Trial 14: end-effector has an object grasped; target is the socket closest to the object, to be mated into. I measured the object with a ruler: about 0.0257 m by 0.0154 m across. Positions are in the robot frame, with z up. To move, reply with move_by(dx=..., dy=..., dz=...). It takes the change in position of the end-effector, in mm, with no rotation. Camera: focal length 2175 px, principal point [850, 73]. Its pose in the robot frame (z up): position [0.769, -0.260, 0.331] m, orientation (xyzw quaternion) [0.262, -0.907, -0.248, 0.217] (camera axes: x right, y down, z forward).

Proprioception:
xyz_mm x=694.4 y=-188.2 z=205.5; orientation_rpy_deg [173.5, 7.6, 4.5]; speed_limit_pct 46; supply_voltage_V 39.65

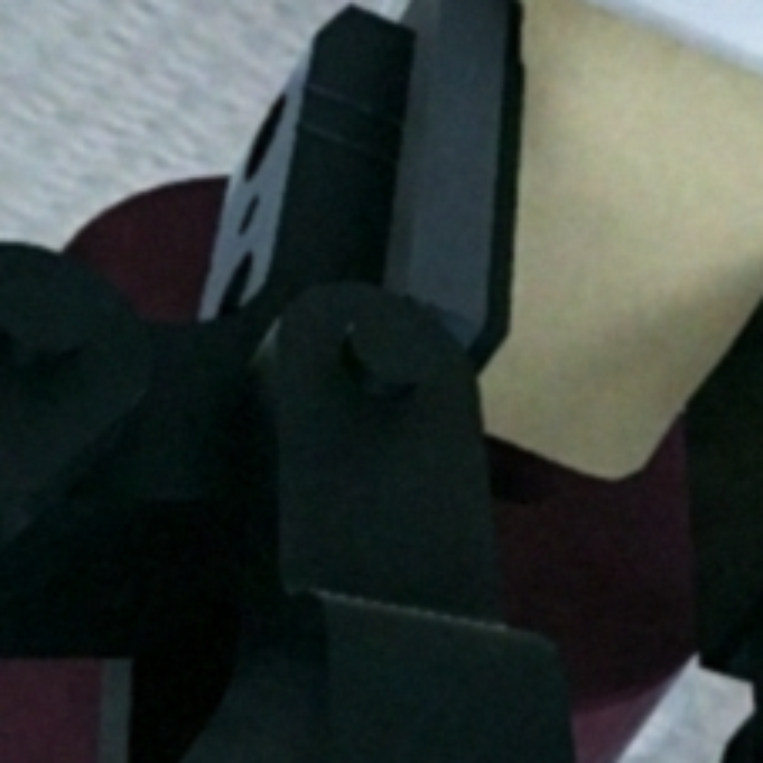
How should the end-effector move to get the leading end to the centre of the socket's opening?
move_by(dx=-2.0, dy=13.4, dz=-10.7)
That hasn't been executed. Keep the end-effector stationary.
move_by(dx=0.0, dy=0.0, dz=0.0)
